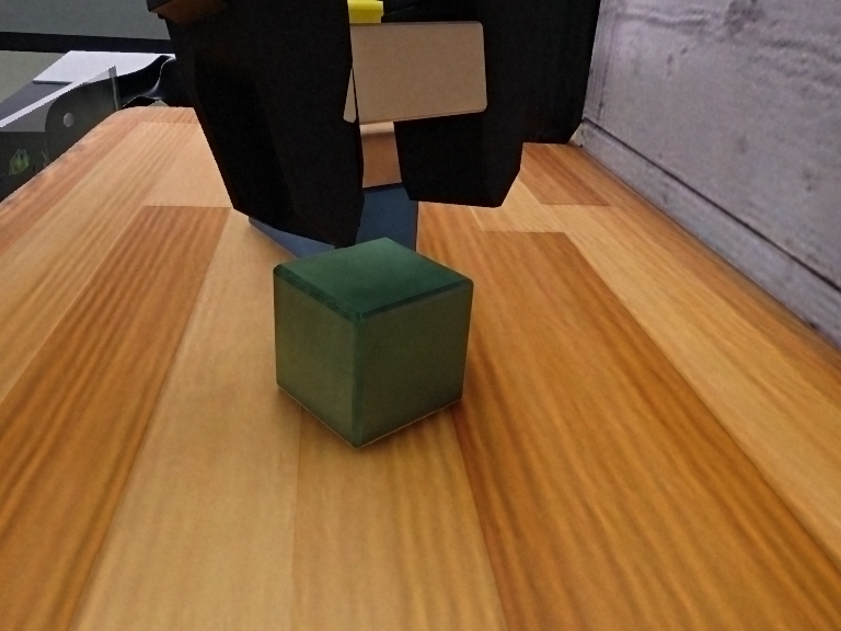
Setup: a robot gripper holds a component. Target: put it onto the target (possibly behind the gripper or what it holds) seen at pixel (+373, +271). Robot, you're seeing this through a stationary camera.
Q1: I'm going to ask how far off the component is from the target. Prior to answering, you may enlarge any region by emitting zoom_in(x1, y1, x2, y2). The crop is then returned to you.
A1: zoom_in(120, 0, 570, 450)
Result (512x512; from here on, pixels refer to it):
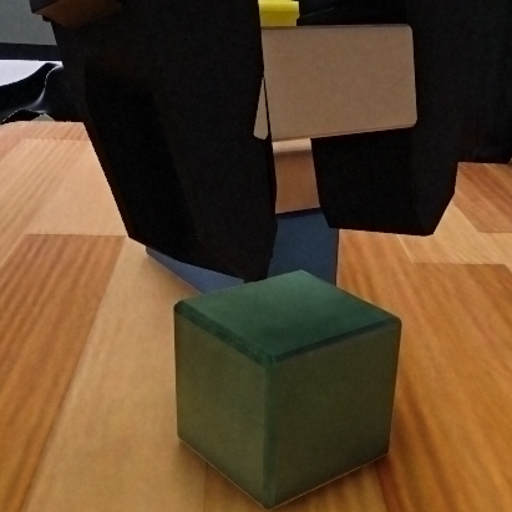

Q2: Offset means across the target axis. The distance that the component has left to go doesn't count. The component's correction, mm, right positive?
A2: 1.4 mm

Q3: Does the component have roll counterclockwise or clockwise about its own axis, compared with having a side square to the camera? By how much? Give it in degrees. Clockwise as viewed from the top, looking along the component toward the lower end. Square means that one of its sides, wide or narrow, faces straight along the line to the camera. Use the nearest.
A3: 32 degrees counterclockwise

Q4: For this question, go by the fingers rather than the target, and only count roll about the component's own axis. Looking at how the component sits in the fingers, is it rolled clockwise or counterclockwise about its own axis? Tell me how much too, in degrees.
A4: 8 degrees clockwise

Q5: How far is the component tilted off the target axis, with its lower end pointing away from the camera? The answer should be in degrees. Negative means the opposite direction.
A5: -9

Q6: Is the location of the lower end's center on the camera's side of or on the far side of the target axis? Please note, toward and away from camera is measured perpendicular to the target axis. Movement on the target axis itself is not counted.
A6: Camera's side

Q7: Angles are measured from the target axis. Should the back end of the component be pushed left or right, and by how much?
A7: Right, 7°

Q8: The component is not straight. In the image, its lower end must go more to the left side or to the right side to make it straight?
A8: left

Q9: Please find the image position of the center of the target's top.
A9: (288, 308)

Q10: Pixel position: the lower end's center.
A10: (285, 136)

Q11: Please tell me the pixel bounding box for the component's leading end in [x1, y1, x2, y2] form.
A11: [158, 126, 419, 146]

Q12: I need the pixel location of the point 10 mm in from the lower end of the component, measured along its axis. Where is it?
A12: (278, 68)

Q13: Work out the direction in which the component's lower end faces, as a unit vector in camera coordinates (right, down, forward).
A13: [0.07, 0.95, 0.31]

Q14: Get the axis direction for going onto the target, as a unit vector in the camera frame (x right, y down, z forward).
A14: [-0.06, 0.89, 0.46]

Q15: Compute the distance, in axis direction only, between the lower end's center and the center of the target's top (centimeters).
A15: 3.05

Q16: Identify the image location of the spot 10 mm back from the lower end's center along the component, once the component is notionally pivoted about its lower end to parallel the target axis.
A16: (287, 68)

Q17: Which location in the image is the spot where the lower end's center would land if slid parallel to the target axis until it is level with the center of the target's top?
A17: (280, 314)
